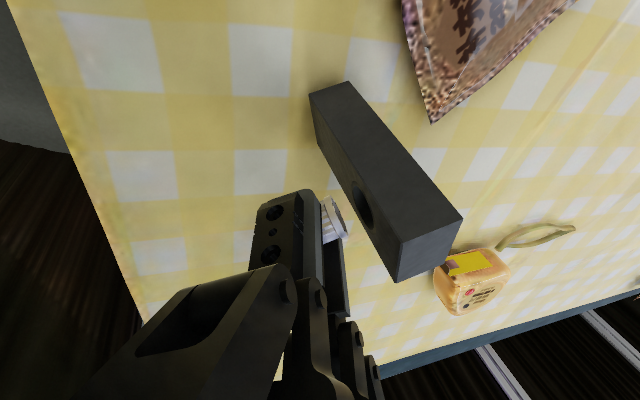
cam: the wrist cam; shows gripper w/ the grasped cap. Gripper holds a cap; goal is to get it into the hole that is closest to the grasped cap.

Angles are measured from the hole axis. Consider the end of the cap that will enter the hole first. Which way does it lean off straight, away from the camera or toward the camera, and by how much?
Toward the camera, 14.7°
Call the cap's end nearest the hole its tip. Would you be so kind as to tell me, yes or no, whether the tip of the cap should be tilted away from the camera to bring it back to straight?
Yes
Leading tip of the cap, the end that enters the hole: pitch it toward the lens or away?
Away
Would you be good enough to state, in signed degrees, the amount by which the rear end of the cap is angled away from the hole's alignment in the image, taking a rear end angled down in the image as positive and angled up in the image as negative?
+2.8°
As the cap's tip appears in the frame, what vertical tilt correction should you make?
Tip tilted down
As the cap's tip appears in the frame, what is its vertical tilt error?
Tip tilted up
